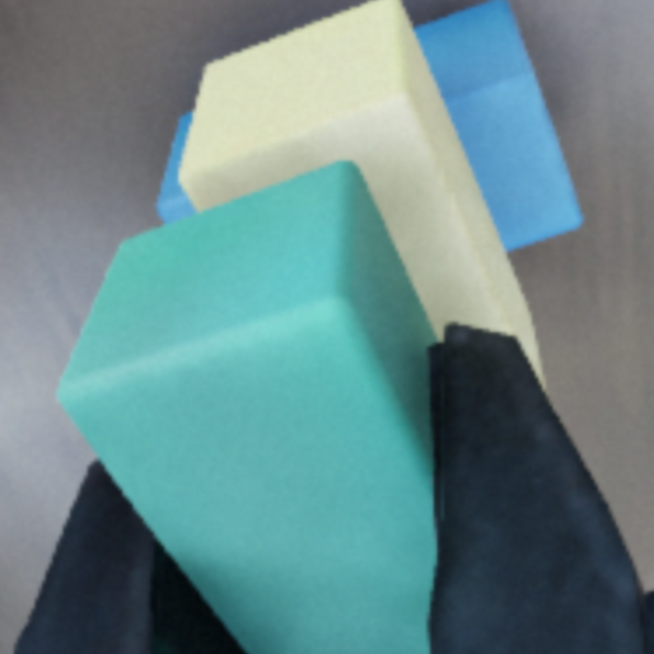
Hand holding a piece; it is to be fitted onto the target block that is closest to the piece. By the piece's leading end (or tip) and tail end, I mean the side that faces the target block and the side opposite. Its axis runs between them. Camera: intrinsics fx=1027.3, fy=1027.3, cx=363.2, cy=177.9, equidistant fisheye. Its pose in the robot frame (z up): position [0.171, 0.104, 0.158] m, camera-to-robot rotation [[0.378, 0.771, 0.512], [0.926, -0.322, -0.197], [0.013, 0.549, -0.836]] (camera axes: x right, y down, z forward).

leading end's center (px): (337, 397)
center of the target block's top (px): (387, 327)
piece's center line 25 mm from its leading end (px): (328, 541)
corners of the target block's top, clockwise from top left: (169, 177), (409, 89), (560, 442), (370, 496)
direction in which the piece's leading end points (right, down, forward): [0.02, -0.44, 0.90]
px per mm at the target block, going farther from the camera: 5.8
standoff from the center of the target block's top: 8 mm
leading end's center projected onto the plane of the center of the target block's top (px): (338, 354)
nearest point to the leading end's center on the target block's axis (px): (389, 369)

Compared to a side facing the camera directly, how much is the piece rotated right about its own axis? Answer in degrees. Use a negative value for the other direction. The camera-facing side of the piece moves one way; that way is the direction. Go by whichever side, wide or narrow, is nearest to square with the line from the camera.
-26

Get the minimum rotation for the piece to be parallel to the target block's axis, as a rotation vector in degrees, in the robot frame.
[1, 7, 0]

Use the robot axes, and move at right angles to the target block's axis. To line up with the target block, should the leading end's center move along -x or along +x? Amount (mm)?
-x, 2 mm

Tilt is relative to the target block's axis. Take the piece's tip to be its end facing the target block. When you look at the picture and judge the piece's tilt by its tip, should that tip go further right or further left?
The tip should go further left.

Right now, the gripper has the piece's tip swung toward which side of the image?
Right

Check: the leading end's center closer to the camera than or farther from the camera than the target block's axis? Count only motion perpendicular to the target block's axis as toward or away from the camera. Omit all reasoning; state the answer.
farther

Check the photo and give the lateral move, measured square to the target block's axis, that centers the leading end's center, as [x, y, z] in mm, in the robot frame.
[-2.0, 7.6, 0.0]

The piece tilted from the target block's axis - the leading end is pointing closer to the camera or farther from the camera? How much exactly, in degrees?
farther, 7 deg

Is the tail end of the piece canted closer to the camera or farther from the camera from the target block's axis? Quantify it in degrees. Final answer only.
closer, 7 deg
